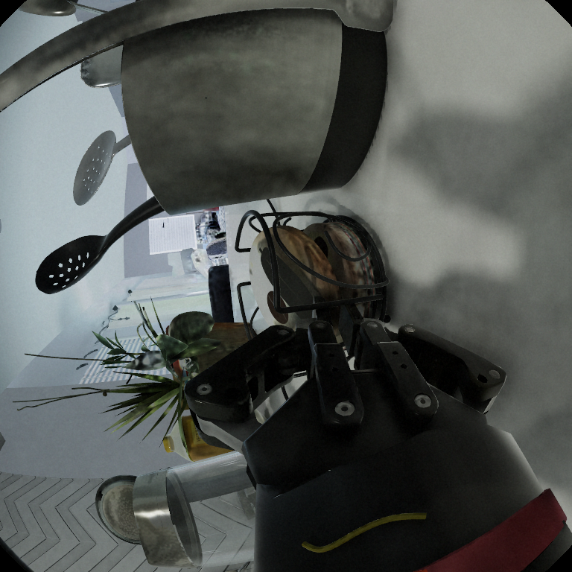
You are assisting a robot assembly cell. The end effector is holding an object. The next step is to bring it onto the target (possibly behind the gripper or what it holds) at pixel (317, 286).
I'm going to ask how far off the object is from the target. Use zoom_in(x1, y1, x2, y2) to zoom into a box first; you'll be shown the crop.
zoom_in(190, 180, 430, 420)
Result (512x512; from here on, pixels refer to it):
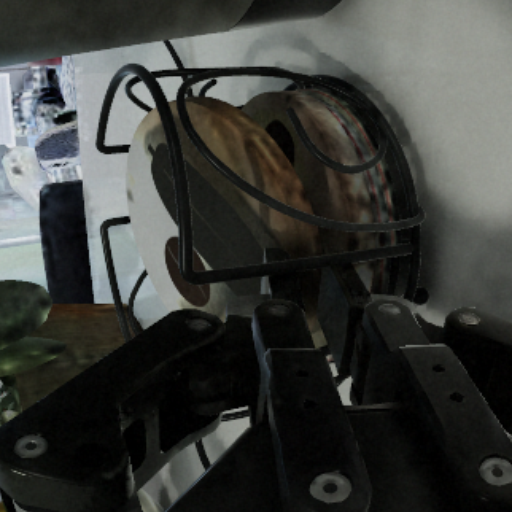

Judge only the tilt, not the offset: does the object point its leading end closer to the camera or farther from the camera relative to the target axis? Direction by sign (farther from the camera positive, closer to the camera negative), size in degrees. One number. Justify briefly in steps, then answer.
If it were straight, the object would be seen about 68° from end-on
It's seen about 56° from end-on
Its tail end leans 68 - 56 = 12° closer to the camera, so its leading end points farther from the camera
Final answer: 12

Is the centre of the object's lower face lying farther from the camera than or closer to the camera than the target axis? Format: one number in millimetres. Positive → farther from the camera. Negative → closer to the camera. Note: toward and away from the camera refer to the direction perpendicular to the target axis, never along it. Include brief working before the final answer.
Leading end at (220,232), target at (272,226)
Gap along the axis ≈ 20.8 mm
Pushed straight on, it lands at (271,225)
Its miss has a component of 1.0 px farther from the camera
Scale that way ≈ 1.24 px/mm
Offset = 1.0 / 1.24 = 0.8 mm
Final answer: 0.8

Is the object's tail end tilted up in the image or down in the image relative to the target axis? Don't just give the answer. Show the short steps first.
Leading end at (220,232)
10 mm back along its center line: (198,241)
If it were straight, that would be at (194,236)
The difference has a component of 5.7 px down in the image
At about 2.85 px/mm, that's 5.7 / 2.85 = 2.0 mm
Its tail end leans asin(2.0 / 10) = 12° that way, so its leading end points up in the image
Final answer: down
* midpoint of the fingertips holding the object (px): (300,278)
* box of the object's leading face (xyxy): [144, 95, 325, 358]
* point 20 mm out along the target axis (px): (223,233)
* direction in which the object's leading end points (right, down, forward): [0.78, -0.31, 0.54]
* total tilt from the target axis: 17 degrees
